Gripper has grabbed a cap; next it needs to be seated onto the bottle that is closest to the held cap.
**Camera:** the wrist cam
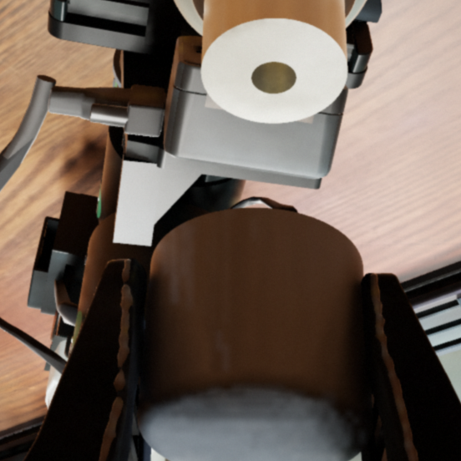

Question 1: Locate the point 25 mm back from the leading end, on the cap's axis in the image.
(254, 429)

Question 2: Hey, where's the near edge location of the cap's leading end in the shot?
(256, 207)

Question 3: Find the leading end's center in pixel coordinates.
(256, 272)

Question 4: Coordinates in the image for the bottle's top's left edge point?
(199, 77)

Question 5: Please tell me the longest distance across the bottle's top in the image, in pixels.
147 px

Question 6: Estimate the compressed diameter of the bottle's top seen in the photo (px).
104 px

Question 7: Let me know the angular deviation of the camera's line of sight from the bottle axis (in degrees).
45°

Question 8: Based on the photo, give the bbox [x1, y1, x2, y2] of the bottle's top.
[201, 22, 347, 126]

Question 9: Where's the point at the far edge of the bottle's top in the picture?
(272, 127)

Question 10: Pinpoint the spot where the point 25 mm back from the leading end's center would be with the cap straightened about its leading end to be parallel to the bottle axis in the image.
(253, 431)

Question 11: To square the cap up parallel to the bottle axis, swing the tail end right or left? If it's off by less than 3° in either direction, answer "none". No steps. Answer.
none

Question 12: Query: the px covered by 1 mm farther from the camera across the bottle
4.0

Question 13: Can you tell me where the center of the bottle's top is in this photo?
(273, 77)

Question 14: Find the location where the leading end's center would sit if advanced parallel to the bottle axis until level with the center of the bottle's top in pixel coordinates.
(259, 88)

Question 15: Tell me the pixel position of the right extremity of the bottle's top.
(348, 78)

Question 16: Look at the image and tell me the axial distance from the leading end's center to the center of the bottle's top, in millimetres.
39.2 mm

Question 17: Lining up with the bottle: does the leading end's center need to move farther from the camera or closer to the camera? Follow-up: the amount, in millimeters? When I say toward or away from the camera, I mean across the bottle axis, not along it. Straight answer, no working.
Closer, 2.6 mm

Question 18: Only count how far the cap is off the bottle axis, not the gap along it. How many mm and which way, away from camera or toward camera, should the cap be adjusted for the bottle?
2.6 mm toward the camera.

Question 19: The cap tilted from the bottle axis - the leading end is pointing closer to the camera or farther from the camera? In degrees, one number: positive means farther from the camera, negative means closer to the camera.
1

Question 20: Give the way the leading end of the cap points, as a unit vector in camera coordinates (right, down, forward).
[0.05, -0.75, 0.66]
